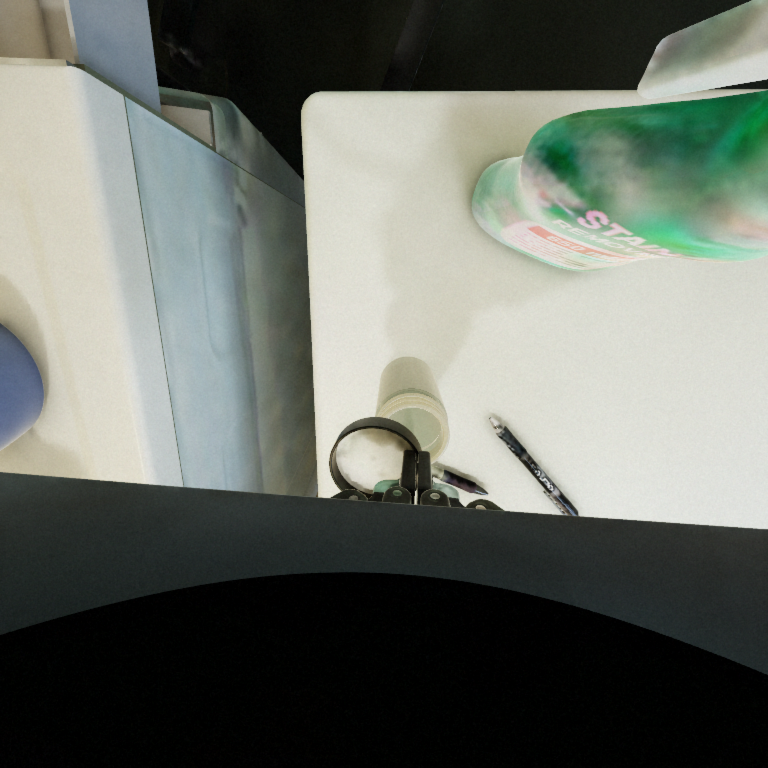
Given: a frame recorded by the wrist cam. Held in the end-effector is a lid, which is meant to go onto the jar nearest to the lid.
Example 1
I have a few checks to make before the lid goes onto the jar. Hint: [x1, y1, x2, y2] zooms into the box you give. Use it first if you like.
[270, 320, 510, 560]
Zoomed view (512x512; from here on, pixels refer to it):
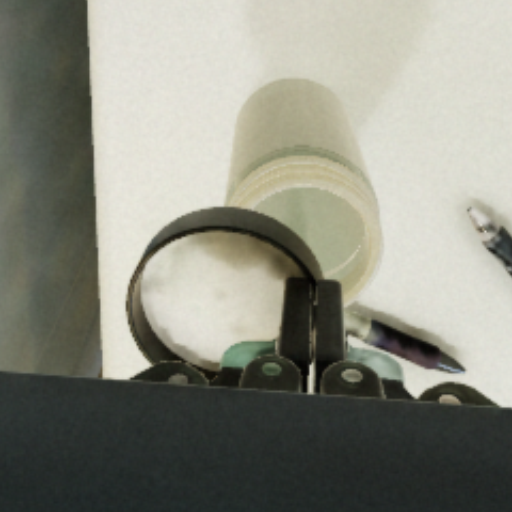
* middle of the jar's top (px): (304, 250)
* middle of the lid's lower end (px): (230, 291)
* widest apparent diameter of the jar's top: 159 px
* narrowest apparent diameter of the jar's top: 141 px
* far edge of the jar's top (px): (303, 320)
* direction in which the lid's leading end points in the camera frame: [0.11, -0.31, 0.94]
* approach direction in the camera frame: [0.02, -0.31, 0.95]
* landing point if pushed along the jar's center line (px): (231, 277)
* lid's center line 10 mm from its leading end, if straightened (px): (229, 310)

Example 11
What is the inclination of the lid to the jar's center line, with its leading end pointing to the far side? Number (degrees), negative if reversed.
0

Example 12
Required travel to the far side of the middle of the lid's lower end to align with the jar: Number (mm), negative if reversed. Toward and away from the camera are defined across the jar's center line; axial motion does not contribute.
-8
